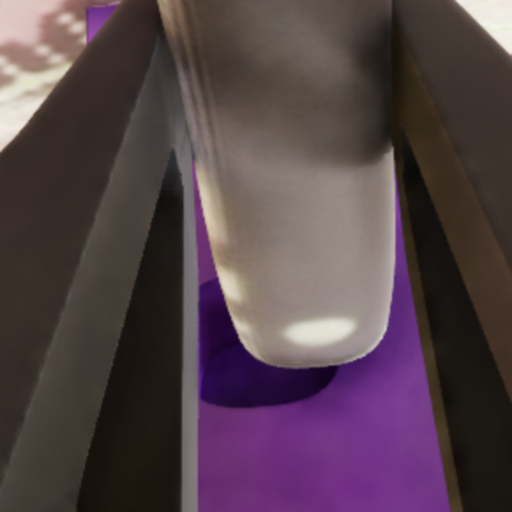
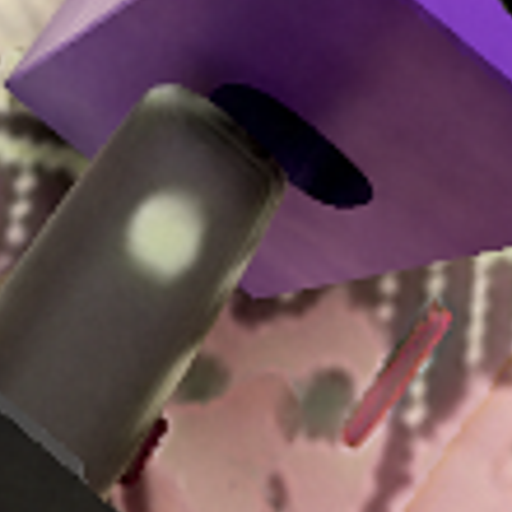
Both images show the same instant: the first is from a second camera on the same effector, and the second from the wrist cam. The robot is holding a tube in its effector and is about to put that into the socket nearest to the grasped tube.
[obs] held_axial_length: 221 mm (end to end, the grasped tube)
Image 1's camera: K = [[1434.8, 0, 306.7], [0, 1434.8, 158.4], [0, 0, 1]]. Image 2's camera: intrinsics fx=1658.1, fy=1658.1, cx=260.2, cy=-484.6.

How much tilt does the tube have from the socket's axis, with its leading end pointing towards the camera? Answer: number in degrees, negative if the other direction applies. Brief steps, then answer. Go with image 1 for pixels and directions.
Leading end at [311, 309]
50 mm back along its center line: [289, 111]
If it were straight, that would be at [287, 119]
The difference has a component of 7.4 px farther from the camera
At about 9.85 px/mm, that's 7.4 / 9.85 = 0.8 mm
Its back end leans asin(0.8 / 50) = 1° that way, so its leading end points closer to the camera
=> 1
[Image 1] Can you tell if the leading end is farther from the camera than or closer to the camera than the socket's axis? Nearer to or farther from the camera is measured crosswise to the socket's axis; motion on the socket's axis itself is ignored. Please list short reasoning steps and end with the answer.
Image 1: leading end at [311, 309], socket at [258, 337]
Image 2: leading end at [219, 133], socket at [288, 146]
Let g be the gap along the axis, d the offset away from image 1's camera, and s the offset to the right in image 1
s ≈ 7.0 mm
In image 1 it looks 1.7 mm out along the axis: 0.33 g + 0.94 d - 0.06 s = 1.7
In image 2 it looks 3.0 mm out along the axis: 0.94 g + 0.34 d - 0.06 s = 3.0
Solving: g = 3.2 mm, d = 1.1 mm
=> farther
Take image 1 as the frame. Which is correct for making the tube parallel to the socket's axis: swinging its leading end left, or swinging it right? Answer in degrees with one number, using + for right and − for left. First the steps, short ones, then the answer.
Leading end at [311, 309]
50 mm back along its center line: [289, 111]
If it were straight, that would be at [287, 119]
The difference has a component of 3.2 px right
At about 11.12 px/mm, that's 3.2 / 11.12 = 0.3 mm
Its back end leans asin(0.3 / 50) = 0° that way
=> 0
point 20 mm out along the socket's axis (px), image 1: [244, 278]
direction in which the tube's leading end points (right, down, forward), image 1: [0.04, 0.45, 0.89]
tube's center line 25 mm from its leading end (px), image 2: [85, 340]
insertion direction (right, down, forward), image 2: [0.52, -0.61, 0.60]
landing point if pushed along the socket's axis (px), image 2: [235, 109]
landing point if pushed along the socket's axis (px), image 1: [313, 318]
